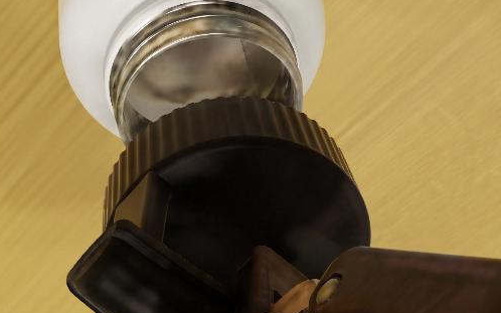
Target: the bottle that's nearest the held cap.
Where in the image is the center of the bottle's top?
x=210, y=115
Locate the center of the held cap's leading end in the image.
x=228, y=207
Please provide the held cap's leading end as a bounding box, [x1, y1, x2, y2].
[104, 94, 351, 301]
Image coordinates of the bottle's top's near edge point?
x=194, y=33
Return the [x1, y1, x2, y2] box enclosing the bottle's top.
[115, 31, 303, 184]
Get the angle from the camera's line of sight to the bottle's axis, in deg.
39
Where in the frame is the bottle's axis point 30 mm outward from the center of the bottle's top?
x=224, y=180
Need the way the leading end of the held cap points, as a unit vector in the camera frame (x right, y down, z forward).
[-0.11, -0.59, 0.80]
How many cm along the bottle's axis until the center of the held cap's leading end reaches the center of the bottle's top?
4.1 cm
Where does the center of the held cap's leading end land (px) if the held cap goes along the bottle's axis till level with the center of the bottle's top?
x=210, y=115
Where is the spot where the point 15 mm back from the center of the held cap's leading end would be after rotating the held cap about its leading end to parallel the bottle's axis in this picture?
x=237, y=247
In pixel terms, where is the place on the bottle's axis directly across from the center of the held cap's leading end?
x=229, y=207
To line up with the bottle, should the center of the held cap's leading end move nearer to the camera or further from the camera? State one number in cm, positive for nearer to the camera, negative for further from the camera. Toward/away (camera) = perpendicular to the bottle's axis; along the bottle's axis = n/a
0.0
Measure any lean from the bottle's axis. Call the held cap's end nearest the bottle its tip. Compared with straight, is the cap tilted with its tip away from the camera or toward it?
It's tilted with its tip away from the camera.
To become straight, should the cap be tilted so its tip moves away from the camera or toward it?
It should be tilted so its tip moves toward the camera.
